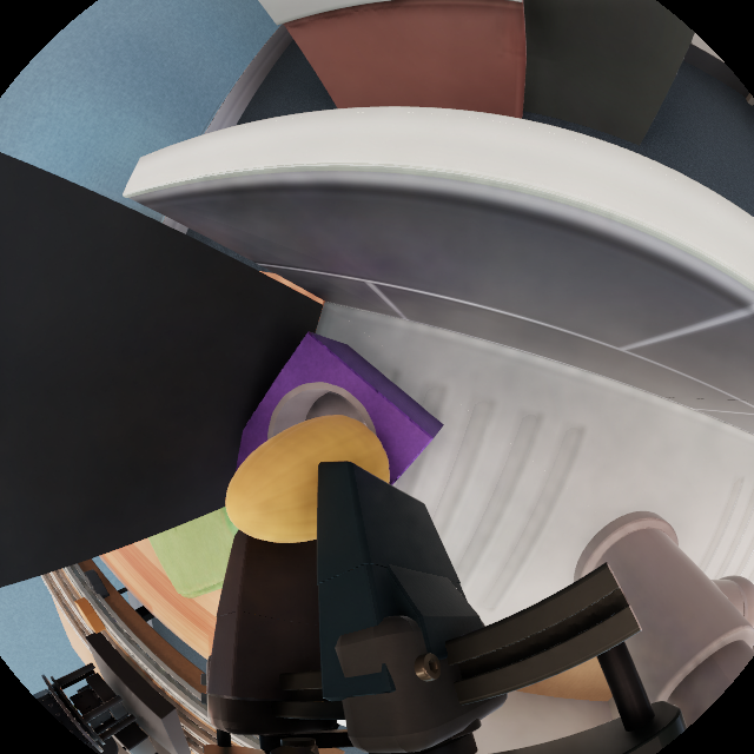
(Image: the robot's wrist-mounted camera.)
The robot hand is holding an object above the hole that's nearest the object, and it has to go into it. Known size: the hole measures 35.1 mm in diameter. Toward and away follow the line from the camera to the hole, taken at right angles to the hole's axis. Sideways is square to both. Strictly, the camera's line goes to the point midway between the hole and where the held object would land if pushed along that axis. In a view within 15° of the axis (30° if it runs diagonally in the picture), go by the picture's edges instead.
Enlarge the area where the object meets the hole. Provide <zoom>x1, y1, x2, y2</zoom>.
<zoom>170, 280, 530, 640</zoom>
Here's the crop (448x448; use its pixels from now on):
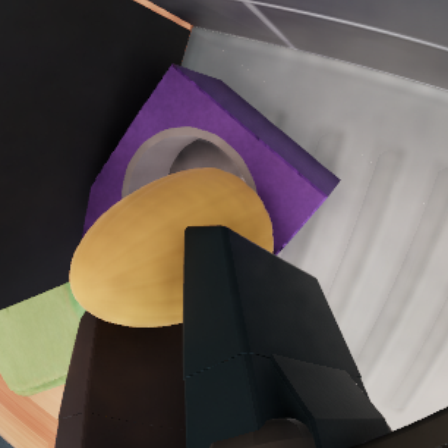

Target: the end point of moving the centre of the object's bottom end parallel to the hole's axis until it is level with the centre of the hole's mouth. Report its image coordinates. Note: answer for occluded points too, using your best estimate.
(217, 230)

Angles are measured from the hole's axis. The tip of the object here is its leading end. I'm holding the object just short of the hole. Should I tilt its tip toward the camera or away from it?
Away from the camera.

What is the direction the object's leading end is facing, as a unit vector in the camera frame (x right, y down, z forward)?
[0.36, 0.05, 0.93]

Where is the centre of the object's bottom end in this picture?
(209, 234)

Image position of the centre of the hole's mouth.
(184, 204)

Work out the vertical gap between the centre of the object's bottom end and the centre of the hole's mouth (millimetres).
4.8 mm

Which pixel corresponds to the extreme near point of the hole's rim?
(243, 176)

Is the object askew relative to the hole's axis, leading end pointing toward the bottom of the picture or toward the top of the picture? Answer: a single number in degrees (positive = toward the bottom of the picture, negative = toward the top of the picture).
3

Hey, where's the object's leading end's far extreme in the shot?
(160, 254)

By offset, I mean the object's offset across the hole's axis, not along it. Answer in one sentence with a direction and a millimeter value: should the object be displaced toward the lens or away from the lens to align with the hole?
It should be displaced 5.5 mm away from the lens.
